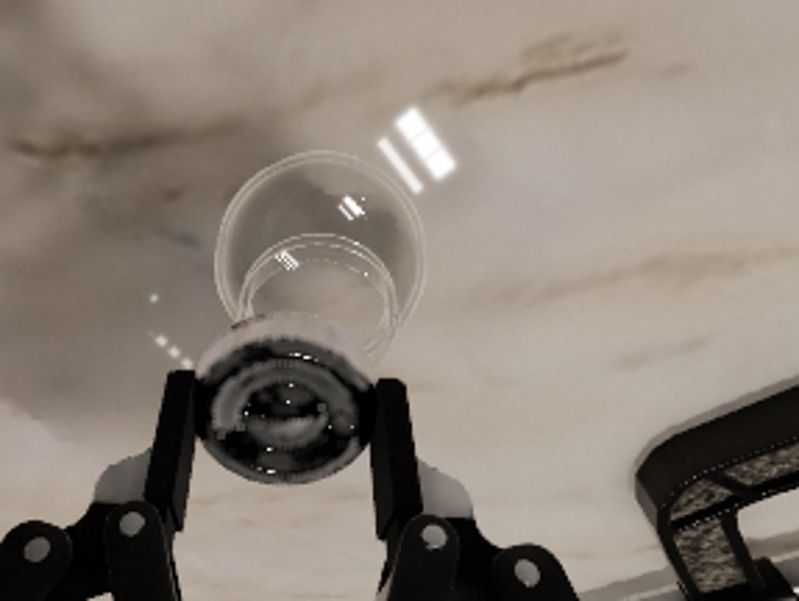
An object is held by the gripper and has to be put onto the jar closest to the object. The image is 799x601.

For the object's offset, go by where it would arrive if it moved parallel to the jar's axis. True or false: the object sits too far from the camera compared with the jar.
True
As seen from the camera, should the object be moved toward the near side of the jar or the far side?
near
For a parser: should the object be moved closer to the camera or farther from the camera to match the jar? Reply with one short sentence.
It should be moved closer to the camera.
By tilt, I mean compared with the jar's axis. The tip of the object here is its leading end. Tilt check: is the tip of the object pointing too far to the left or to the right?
left
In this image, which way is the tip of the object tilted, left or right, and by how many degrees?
Left, 4 degrees
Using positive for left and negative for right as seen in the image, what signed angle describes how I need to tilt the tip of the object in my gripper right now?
-4°
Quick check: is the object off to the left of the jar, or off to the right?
It's off to the left.
